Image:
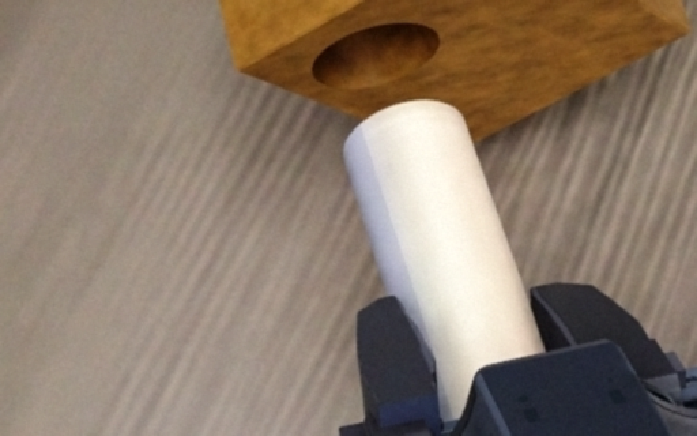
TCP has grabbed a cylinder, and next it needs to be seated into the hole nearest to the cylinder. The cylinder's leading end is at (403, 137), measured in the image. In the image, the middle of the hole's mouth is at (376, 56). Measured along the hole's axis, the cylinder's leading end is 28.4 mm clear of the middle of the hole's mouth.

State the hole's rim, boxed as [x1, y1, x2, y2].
[312, 22, 439, 88]
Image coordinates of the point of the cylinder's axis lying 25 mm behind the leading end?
(432, 225)
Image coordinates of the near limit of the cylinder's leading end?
(393, 102)
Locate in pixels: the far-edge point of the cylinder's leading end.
(412, 170)
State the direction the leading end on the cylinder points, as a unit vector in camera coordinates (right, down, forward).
[-0.25, -0.82, 0.52]
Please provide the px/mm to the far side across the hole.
1.8
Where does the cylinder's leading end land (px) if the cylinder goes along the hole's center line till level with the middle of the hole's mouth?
(374, 31)
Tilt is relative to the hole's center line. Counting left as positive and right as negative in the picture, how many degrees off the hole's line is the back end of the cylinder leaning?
-2.4°
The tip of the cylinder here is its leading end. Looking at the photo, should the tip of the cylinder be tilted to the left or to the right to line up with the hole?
To the right.
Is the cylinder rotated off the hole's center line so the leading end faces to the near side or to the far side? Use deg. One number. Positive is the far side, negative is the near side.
9.4
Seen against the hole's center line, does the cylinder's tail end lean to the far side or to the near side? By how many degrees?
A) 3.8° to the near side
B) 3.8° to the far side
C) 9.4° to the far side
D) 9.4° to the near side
D
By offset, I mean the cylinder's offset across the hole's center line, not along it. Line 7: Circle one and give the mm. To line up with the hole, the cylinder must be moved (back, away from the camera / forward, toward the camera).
Back, away from the camera, 13.5 mm
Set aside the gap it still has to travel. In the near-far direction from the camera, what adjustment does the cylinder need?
Move it farther from the camera.
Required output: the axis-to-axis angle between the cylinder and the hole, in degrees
9.7
